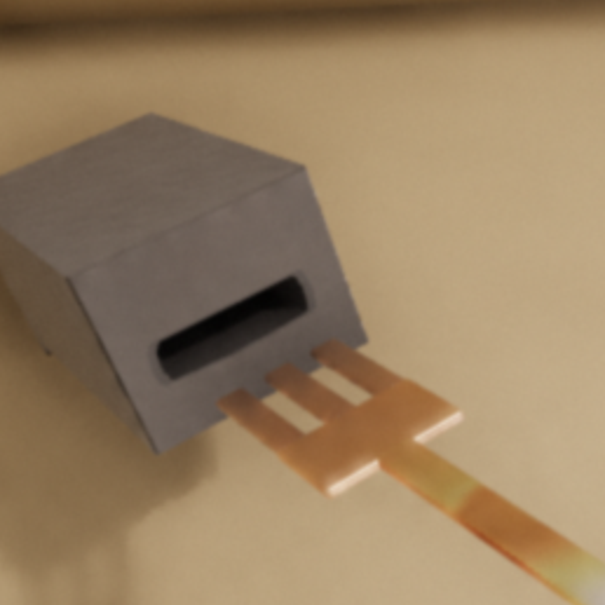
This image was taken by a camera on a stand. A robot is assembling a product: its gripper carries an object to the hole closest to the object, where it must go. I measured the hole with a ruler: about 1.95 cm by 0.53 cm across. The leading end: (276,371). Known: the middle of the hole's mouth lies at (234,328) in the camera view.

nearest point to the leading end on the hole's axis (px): (279,357)
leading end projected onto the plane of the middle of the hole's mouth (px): (231,341)
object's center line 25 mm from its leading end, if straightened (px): (384,444)
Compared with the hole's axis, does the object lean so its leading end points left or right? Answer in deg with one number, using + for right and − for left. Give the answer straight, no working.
-1
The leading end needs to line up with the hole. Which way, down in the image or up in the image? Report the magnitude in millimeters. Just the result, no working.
1.5 mm up
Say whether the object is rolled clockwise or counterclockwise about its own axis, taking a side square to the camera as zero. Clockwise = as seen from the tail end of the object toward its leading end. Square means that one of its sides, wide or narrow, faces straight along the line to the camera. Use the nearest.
clockwise
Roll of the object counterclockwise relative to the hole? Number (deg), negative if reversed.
0
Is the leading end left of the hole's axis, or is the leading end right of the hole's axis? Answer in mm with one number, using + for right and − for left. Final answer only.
-0.6
